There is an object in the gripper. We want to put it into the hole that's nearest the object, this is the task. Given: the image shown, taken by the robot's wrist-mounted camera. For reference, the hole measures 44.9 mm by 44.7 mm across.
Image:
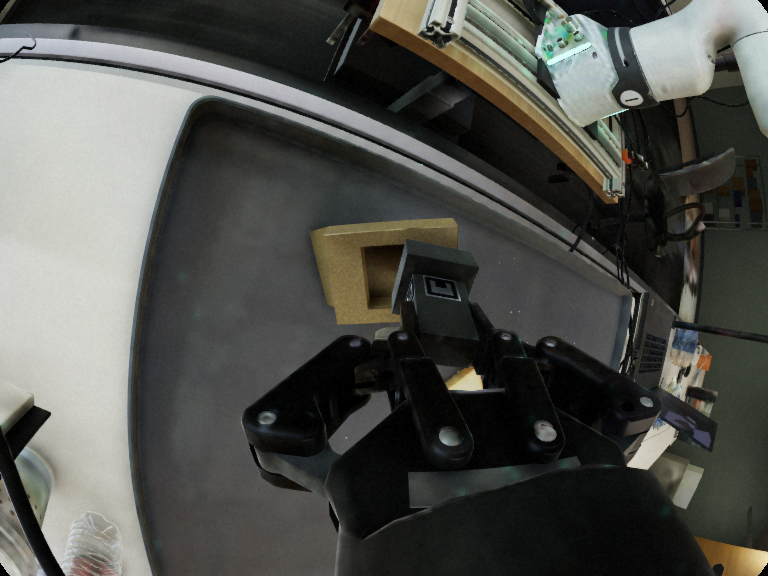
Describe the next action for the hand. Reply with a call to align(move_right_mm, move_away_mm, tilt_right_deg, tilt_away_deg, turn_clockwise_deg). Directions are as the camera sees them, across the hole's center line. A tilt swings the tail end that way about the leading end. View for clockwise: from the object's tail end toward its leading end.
align(-20.7, 2.6, 0, -8, -16)
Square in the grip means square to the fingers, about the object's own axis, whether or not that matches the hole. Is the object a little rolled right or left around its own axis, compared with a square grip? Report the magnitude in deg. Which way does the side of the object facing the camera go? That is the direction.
Right, 10°
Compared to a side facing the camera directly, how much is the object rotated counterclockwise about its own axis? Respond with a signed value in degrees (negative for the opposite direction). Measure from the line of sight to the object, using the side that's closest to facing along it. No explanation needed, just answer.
-25
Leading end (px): (431, 274)
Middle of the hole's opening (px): (398, 277)
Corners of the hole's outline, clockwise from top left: (360, 246), (432, 242), (433, 306), (367, 309)
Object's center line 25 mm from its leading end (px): (435, 298)
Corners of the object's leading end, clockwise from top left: (405, 238), (472, 251), (452, 306), (391, 296)
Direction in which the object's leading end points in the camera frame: [0.02, -0.56, 0.83]
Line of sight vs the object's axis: 32°
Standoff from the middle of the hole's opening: 6.6 mm
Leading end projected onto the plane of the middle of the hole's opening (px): (430, 270)
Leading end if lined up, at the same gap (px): (398, 281)
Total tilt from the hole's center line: 8°
